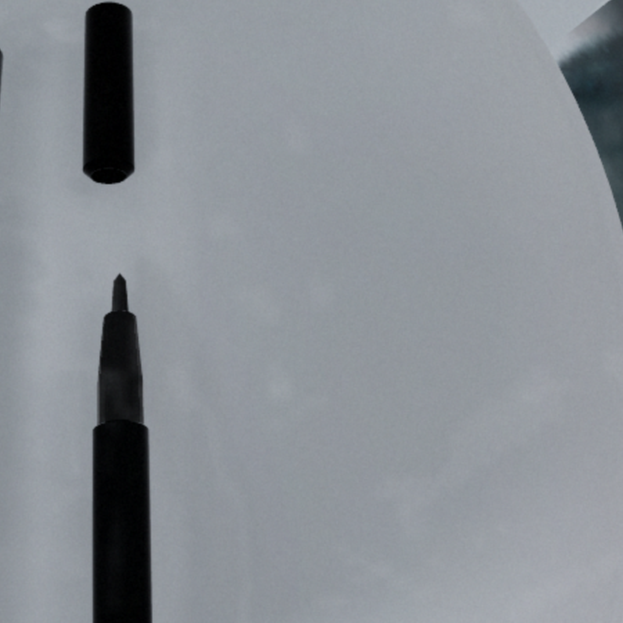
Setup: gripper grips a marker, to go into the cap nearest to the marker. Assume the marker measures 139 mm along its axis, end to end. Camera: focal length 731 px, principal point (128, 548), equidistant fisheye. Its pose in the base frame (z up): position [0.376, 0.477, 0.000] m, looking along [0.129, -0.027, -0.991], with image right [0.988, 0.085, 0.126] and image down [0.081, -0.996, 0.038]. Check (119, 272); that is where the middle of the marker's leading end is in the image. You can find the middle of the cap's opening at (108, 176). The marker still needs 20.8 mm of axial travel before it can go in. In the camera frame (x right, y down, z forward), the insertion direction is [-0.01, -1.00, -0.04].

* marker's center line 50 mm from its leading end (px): (121, 535)
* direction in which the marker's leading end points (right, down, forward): [-0.01, -0.98, 0.20]
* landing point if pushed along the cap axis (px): (119, 174)
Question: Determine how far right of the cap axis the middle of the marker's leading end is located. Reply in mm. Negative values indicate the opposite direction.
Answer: 2
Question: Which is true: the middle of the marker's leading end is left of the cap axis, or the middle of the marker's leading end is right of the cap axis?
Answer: right
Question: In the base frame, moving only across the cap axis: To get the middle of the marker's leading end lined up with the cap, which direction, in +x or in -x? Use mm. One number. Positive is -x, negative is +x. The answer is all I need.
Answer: 2
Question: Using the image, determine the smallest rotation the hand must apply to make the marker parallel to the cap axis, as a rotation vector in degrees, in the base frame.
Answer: [14, 1, 2]
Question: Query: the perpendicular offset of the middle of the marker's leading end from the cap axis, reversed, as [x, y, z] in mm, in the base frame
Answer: [-1.9, -0.2, -0.8]
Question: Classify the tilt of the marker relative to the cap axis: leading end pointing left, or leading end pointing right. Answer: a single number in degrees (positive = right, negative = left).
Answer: 0
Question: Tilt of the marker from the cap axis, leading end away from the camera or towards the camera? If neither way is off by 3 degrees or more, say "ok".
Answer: away
